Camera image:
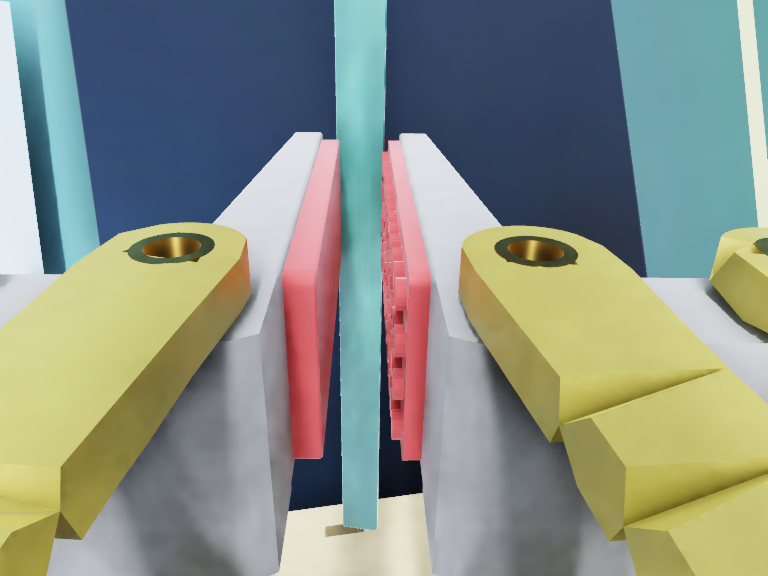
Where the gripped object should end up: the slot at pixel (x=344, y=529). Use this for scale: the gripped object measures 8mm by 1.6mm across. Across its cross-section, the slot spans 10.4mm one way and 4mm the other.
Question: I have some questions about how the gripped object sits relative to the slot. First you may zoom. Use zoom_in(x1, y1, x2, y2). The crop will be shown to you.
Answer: zoom_in(280, 386, 470, 576)
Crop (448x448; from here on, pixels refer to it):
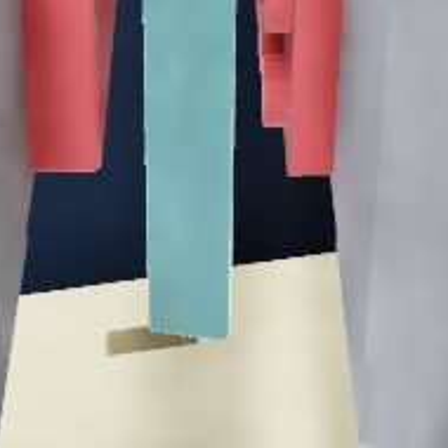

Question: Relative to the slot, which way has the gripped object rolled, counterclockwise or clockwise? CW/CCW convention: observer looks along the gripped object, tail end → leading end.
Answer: Clockwise

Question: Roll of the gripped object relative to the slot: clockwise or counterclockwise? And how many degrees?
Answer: 12.2° clockwise

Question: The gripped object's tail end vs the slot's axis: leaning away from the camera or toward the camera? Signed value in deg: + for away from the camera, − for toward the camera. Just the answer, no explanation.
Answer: -8.0

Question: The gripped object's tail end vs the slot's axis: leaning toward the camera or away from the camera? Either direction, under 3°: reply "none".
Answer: Toward

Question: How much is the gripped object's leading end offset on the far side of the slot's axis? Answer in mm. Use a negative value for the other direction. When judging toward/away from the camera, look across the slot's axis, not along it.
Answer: -15.3

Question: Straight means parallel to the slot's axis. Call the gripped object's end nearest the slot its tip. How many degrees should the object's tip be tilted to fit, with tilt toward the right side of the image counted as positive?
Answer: 7.1°

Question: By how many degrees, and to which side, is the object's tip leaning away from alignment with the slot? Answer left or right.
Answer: 7.1 degrees, left
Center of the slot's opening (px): [151, 337]
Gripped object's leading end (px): [189, 330]
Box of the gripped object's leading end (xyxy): [148, 318, 230, 342]
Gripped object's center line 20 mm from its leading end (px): [189, 173]
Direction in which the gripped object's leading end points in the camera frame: [-0.02, 0.90, 0.44]
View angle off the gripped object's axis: 42.7°
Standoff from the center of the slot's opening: 12.7 mm
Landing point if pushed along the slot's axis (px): [207, 430]
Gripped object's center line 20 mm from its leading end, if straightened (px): [159, 159]
